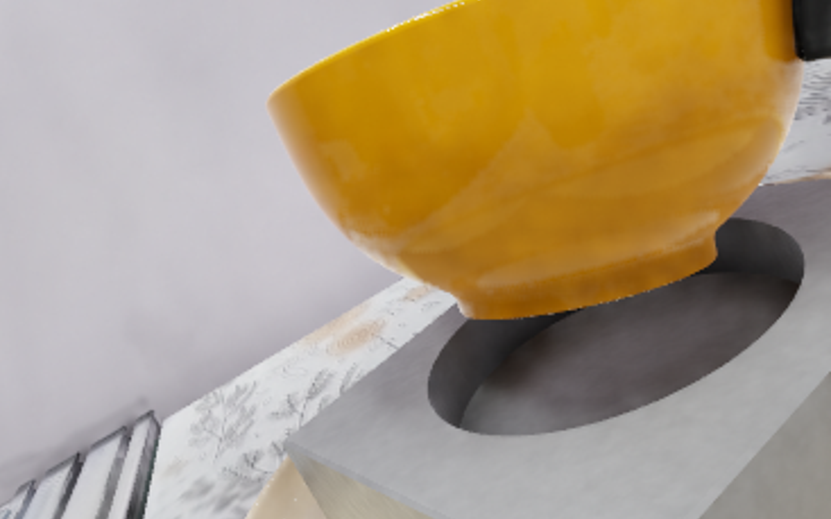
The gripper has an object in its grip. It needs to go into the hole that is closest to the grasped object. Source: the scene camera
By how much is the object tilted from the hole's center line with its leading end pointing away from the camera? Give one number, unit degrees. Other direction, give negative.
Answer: -12

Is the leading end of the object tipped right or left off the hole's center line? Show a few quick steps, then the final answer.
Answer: Leading end at (582, 283)
50 mm back along its center line: (514, 67)
If it were straight, that would be at (471, 85)
The difference has a component of 47.6 px right
At about 4.79 px/mm, that's 47.6 / 4.79 = 9.9 mm
Its tail end leans asin(9.9 / 50) = 11° that way, so its leading end points left
Answer: Left

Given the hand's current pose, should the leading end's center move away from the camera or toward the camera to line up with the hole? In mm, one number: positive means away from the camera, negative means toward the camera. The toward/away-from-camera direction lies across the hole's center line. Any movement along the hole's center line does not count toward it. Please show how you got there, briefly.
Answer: Leading end at (582, 283), hole at (594, 315)
Gap along the axis ≈ 10.0 mm
Pushed straight in, it lands at (604, 322)
Its miss has a component of 9.7 px toward the camera
Scale that way ≈ 1.96 px/mm
Offset = 9.7 / 1.96 = 4.9 mm
Answer: 4.9
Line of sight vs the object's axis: 80°
